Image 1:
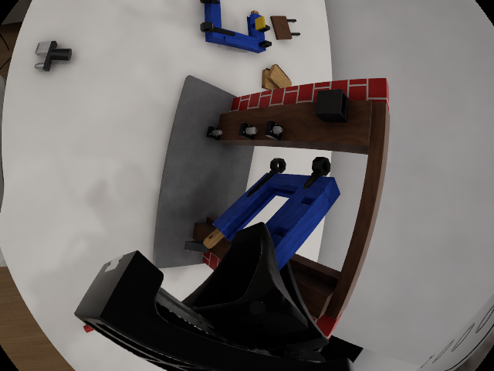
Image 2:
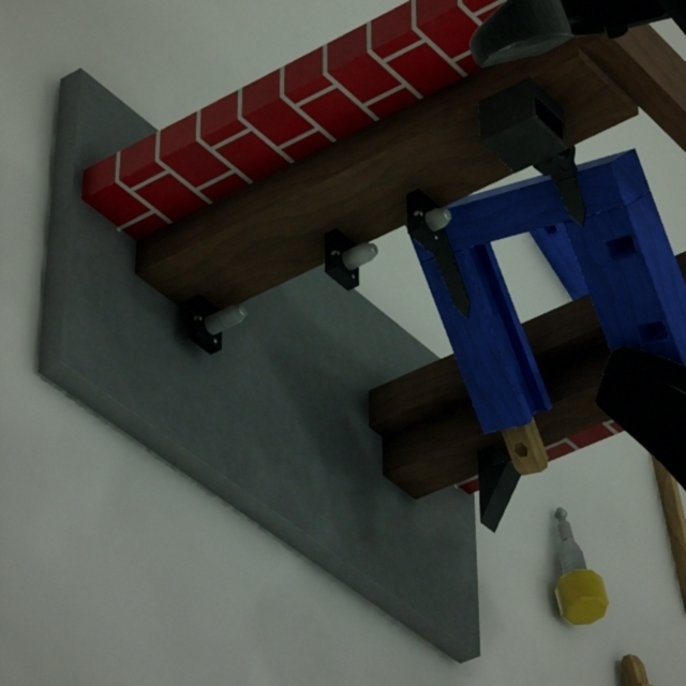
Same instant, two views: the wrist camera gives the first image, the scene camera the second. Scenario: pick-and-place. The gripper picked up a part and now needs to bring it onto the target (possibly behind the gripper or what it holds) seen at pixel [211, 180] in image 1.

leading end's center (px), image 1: (245, 202)
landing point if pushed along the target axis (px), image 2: (312, 384)
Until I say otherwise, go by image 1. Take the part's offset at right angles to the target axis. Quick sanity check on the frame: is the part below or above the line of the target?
Below
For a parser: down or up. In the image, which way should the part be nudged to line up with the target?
up
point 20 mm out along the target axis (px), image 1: (221, 183)
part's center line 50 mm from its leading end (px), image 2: (580, 289)
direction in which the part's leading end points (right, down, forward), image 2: [-0.74, 0.19, 0.64]
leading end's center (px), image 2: (456, 320)
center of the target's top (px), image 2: (288, 372)
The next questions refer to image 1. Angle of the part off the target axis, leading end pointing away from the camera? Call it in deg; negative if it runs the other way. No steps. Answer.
14
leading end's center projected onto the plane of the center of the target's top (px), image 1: (211, 191)
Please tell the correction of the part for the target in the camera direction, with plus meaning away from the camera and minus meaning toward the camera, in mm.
-4 mm
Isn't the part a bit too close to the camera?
No
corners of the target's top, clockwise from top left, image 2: (80, 65), (471, 381), (482, 658), (59, 361)
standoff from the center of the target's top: 59 mm
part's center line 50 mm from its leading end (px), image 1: (278, 213)
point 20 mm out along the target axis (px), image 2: (336, 351)
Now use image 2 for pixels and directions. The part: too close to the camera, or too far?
Too far
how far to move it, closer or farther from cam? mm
closer, 11 mm
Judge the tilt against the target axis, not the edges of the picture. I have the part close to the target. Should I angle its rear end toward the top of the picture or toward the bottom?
Top
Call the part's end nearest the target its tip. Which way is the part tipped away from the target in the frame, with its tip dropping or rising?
rising
